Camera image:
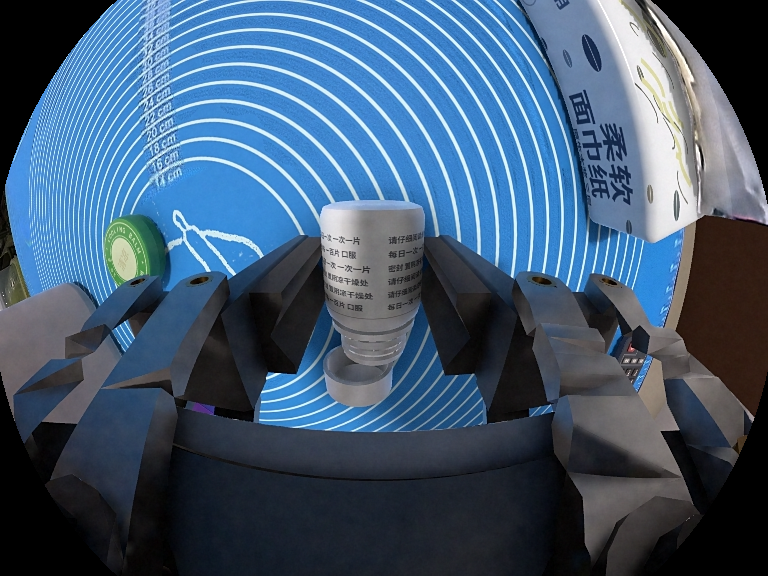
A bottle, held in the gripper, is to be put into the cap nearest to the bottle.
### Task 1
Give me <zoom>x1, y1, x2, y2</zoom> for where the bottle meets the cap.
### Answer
<zoom>220, 120, 550, 450</zoom>
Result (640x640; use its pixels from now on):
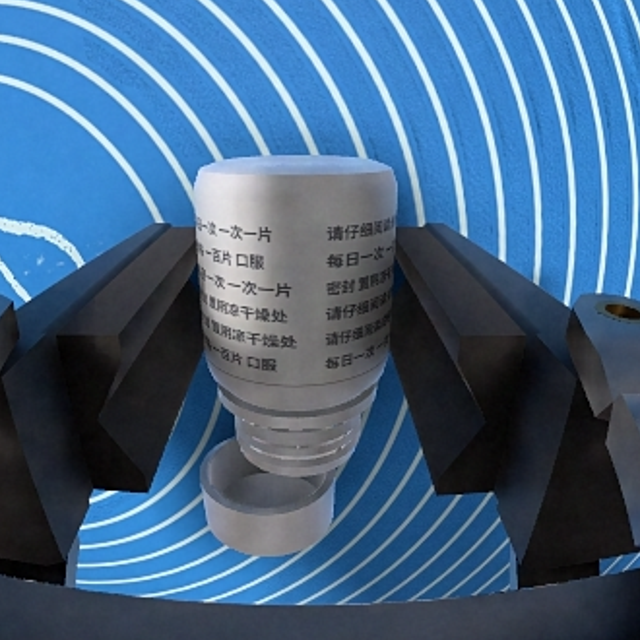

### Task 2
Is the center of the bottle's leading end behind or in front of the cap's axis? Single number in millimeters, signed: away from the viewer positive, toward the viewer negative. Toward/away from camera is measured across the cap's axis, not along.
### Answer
-4.0

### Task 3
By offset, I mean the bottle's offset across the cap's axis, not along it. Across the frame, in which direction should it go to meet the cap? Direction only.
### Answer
left

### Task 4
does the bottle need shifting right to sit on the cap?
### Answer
no

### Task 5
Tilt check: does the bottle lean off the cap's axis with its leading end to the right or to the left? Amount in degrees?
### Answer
0 degrees

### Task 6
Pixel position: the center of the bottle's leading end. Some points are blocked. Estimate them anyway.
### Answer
[298, 441]

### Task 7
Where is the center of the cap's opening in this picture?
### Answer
[267, 467]

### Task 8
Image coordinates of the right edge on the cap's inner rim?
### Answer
[326, 465]

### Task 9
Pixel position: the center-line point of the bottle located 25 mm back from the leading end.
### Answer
[296, 335]

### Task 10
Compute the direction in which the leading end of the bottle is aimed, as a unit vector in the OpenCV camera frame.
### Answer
[-0.01, 0.93, 0.38]

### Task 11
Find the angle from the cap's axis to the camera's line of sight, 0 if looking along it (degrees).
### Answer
51

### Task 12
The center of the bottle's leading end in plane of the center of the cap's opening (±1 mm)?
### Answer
No

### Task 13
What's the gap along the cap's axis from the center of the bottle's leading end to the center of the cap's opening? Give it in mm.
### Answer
10.1 mm

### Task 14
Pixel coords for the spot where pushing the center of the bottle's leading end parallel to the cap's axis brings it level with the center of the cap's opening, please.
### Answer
[298, 477]
